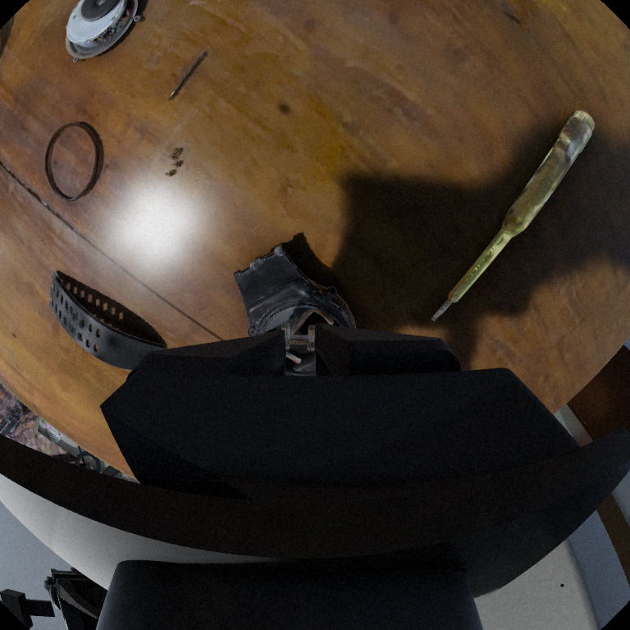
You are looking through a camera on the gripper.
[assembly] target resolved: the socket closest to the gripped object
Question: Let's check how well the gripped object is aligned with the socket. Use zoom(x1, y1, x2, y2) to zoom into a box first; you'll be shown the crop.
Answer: zoom(230, 210, 380, 360)
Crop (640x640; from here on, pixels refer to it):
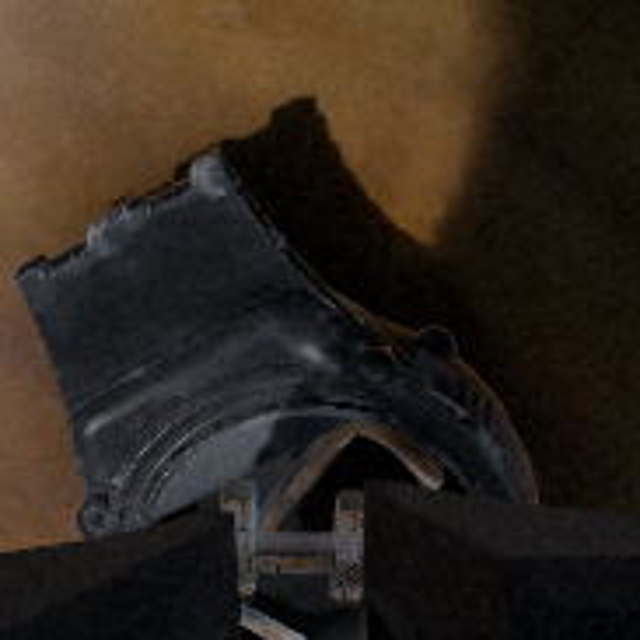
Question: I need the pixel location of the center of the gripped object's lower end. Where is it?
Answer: (295, 532)
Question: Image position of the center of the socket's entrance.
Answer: (314, 567)
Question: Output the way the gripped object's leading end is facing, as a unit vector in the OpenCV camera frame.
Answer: [-0.03, -0.60, 0.80]
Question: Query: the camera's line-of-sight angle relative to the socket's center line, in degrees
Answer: 35.3°
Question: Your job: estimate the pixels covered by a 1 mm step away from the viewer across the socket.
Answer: 7.8
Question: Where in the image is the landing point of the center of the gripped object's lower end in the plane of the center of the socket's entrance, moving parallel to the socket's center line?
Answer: (295, 511)
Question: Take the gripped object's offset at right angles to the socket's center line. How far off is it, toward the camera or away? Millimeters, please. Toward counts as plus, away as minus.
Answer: +6.8 mm
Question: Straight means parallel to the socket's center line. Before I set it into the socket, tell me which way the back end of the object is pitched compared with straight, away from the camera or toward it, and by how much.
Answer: Away from the camera by 6.9°
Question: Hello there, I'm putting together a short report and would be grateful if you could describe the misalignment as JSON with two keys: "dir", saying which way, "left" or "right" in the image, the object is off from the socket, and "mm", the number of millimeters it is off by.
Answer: {"dir": "left", "mm": 2.1}
